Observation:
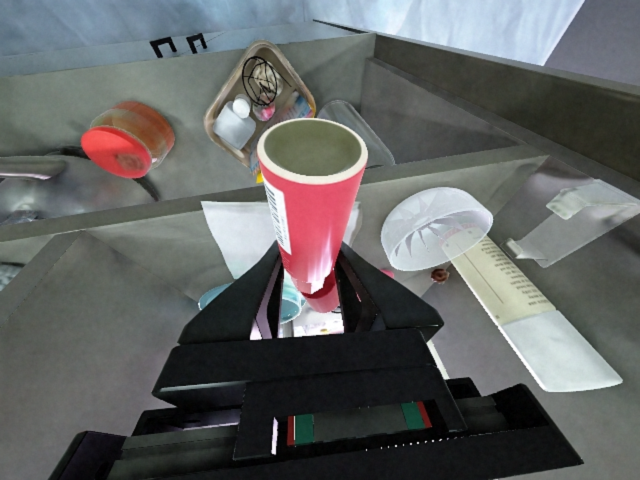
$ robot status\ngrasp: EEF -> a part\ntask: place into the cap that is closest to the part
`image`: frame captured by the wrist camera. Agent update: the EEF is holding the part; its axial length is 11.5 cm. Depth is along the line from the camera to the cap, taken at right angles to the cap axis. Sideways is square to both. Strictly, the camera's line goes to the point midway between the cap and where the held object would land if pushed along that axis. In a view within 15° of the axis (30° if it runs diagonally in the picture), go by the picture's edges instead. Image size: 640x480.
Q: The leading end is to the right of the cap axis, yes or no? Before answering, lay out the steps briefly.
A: Leading end at [308, 277], cap at [316, 279]
Gap along the axis ≈ 5.4 mm
Pushed straight in, it lands at [310, 280]
Its miss has a component of 6.0 px to the left
Scale that way ≈ 1.18 px/mm
Offset = 6.0 / 1.18 = 5.1 mm
Answer: No
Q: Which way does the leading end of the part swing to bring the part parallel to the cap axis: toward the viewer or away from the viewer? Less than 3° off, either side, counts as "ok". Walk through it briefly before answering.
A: Leading end at [308, 277]
50 mm back along its center line: [309, 246]
If it were straight, that would be at [288, 239]
The difference has a component of 13.6 px toward the viewer
At about 1.18 px/mm, that's 13.6 / 1.18 = 11.5 mm
Its rear end leans asin(11.5 / 50) = 13° that way, so its leading end points away from the viewer
Answer: Toward
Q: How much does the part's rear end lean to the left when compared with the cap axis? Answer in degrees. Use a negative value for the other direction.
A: -11
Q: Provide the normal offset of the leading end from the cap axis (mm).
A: 5.5
